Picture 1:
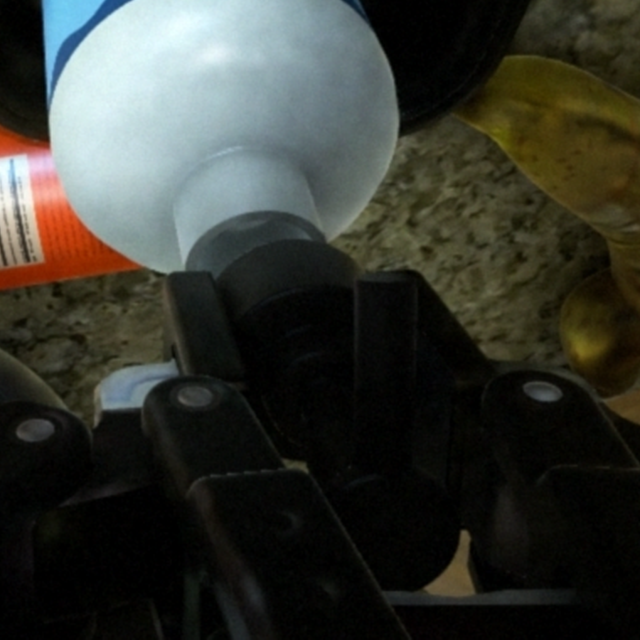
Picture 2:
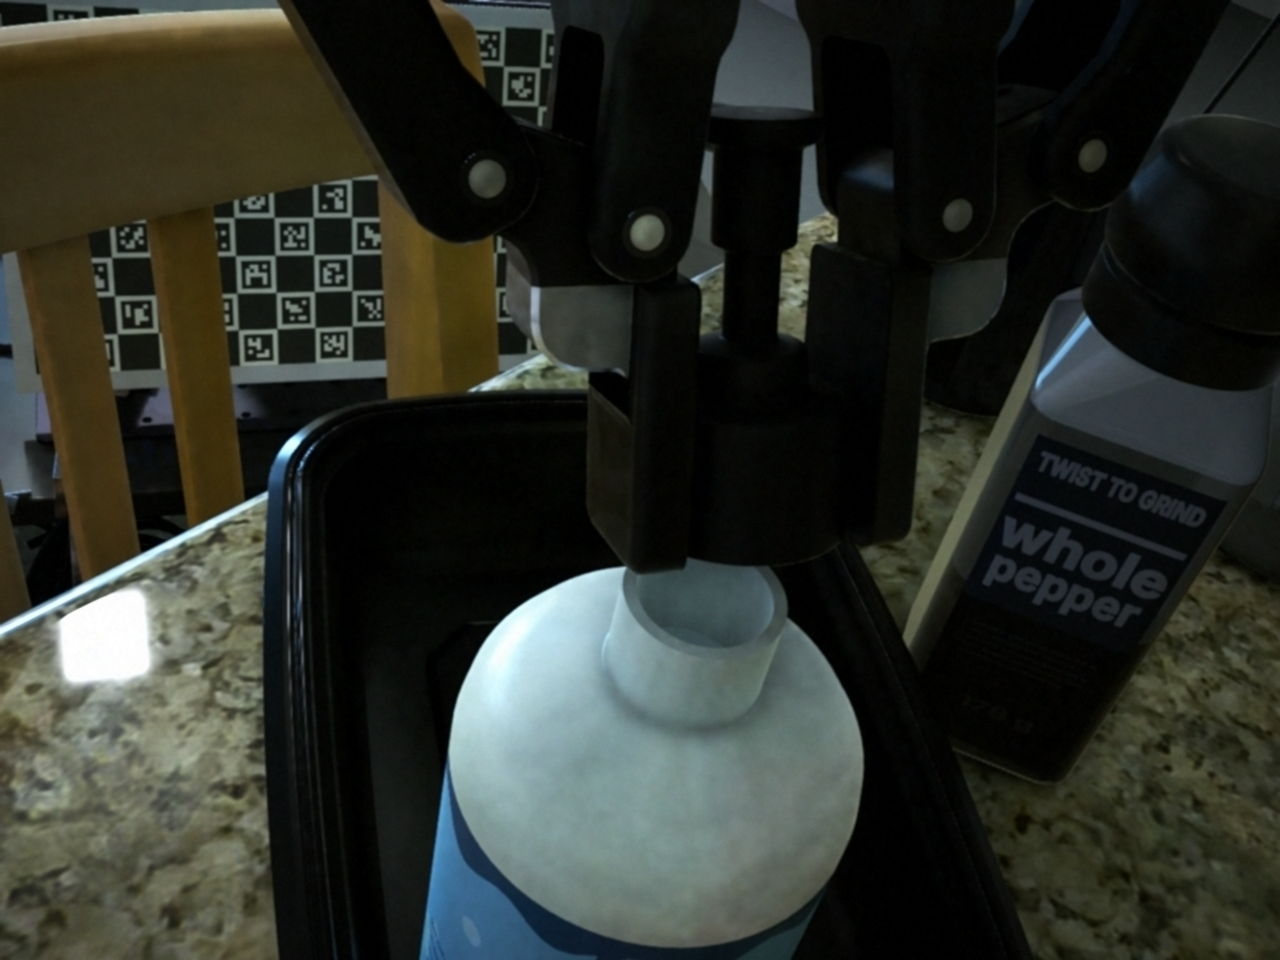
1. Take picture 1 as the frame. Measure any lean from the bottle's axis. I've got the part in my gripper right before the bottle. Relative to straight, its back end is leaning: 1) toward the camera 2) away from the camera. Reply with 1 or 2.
1
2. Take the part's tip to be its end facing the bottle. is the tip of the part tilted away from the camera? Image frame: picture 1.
yes
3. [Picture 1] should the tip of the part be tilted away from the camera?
no
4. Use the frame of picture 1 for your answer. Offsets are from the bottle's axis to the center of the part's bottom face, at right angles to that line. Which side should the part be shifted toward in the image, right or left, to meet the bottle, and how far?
Left, 3 mm
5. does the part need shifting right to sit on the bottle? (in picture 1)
no
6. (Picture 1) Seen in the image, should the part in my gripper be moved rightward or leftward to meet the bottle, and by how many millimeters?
Leftward, 3 mm
